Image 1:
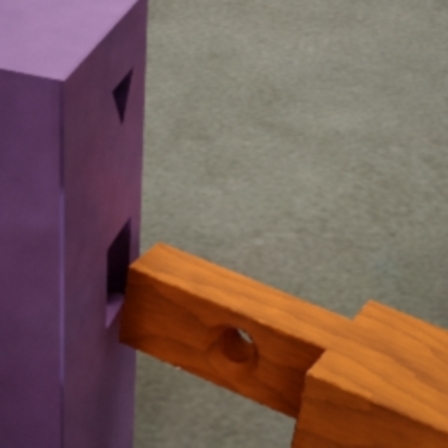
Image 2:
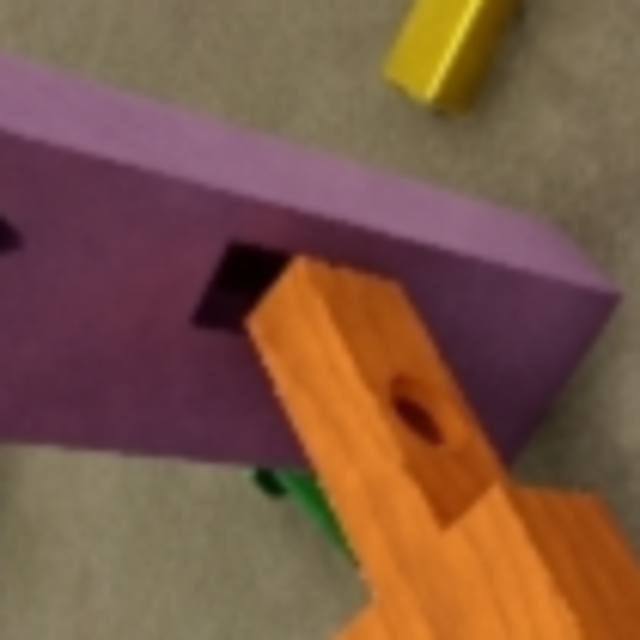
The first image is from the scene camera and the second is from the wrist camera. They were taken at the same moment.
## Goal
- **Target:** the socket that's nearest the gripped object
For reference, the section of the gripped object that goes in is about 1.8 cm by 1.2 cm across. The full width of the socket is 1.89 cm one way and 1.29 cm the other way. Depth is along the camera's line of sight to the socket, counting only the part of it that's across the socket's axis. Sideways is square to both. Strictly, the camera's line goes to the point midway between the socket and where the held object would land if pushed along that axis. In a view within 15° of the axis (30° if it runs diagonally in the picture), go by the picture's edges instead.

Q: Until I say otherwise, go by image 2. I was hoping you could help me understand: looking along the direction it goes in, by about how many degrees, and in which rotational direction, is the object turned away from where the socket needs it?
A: 4° clockwise
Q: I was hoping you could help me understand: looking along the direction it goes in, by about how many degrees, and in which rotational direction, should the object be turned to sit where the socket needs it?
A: 4° counterclockwise
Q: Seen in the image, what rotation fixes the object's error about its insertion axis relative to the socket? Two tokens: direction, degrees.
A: anticlockwise 4
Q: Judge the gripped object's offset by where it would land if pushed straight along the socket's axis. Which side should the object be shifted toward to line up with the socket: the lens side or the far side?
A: the lens side
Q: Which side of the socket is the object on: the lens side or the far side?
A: the far side
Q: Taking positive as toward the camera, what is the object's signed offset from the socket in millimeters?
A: -3.0 mm
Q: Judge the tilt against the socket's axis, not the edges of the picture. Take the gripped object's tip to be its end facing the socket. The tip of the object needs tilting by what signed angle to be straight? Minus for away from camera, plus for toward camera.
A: -9°
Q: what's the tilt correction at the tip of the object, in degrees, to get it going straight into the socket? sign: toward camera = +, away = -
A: -9°
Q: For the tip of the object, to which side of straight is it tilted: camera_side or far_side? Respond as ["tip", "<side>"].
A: ["tip", "camera_side"]
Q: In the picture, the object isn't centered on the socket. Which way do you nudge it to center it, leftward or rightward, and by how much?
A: Leftward, 5.1 mm
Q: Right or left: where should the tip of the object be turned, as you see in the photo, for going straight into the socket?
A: left
